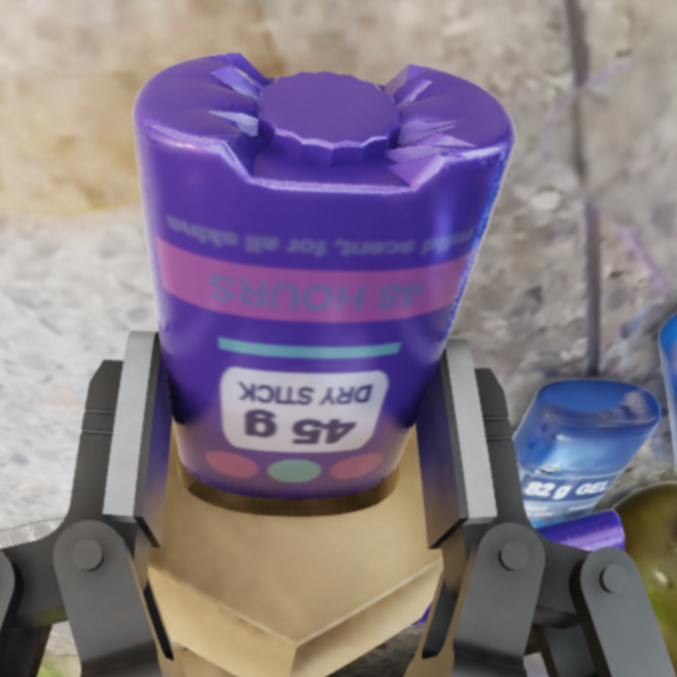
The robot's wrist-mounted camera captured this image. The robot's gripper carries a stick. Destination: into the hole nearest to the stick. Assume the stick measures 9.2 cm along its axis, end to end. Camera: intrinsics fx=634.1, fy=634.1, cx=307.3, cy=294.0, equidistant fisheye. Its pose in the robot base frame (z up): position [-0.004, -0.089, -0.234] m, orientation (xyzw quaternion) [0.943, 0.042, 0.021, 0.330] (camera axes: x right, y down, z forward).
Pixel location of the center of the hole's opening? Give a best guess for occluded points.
[289, 464]

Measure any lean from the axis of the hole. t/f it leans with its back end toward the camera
true

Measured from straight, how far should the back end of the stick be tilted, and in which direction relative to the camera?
9°, away from the camera

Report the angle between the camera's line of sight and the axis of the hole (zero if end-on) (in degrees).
36

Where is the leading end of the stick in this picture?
[289, 445]

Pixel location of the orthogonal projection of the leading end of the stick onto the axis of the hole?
[290, 453]

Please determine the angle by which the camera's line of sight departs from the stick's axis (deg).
28

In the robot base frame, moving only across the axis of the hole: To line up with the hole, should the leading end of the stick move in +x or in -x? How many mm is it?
0 mm

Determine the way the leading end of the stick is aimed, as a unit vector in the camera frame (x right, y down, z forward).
[-0.08, 0.67, 0.74]

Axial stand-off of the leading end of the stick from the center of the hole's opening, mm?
5 mm

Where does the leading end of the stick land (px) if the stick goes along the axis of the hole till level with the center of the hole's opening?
[288, 457]

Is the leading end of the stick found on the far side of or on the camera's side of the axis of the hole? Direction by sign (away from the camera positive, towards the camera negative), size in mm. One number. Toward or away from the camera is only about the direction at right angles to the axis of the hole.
2

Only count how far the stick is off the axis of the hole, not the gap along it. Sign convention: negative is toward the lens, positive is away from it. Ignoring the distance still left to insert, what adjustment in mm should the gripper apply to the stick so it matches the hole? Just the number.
-2

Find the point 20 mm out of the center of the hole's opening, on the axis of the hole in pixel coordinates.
[295, 411]

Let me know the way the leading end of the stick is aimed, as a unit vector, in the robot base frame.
[0.02, -0.99, -0.16]

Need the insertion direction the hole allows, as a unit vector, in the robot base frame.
[0.00, -1.00, 0.00]

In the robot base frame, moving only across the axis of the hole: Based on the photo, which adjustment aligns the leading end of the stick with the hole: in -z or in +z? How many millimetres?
2 mm +z

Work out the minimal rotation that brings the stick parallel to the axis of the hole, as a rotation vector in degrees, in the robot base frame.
[-9, 0, -1]
